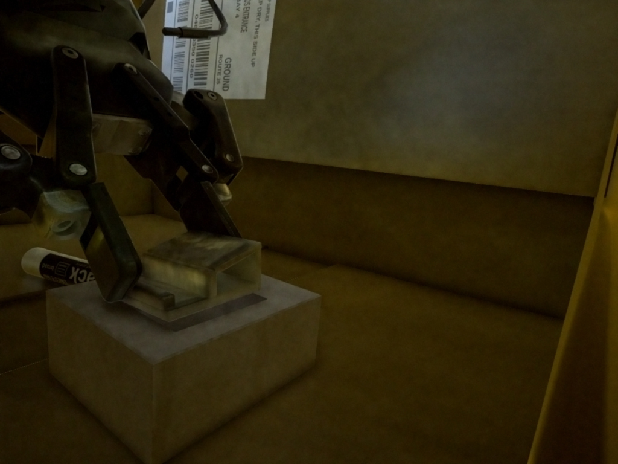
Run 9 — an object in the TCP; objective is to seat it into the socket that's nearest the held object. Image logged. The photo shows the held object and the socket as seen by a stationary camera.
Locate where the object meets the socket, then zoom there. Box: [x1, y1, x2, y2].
[40, 154, 350, 464]
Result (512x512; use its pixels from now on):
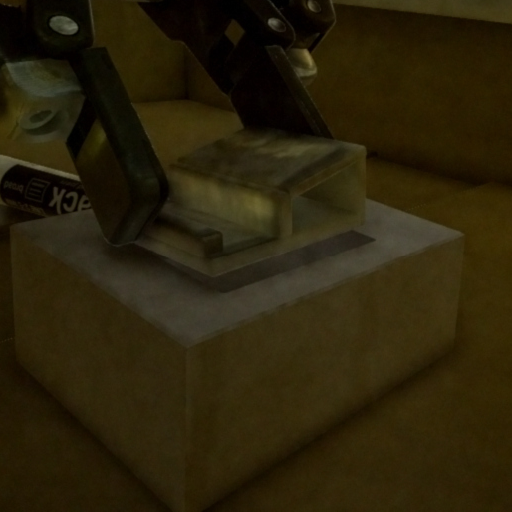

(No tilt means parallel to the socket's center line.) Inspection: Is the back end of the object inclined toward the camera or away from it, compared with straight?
The back end is inclined 3° away from the camera.

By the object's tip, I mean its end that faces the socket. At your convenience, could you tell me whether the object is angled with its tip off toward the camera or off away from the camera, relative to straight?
Toward

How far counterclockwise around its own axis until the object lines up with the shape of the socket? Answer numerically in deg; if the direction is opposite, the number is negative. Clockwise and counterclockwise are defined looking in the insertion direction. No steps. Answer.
0

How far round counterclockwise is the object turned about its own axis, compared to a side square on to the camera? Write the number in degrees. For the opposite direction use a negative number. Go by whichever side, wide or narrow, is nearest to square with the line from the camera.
35

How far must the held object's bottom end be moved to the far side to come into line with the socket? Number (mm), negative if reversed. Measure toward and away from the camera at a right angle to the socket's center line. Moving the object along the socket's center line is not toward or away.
2

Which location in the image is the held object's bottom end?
(237, 227)

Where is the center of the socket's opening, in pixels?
(246, 234)

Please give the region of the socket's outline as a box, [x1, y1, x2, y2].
[108, 193, 377, 294]

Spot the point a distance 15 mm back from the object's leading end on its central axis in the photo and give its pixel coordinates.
(235, 165)

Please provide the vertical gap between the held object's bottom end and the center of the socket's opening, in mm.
2 mm

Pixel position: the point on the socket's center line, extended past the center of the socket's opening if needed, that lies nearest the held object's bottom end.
(247, 225)

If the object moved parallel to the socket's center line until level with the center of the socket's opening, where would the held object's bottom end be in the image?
(237, 237)
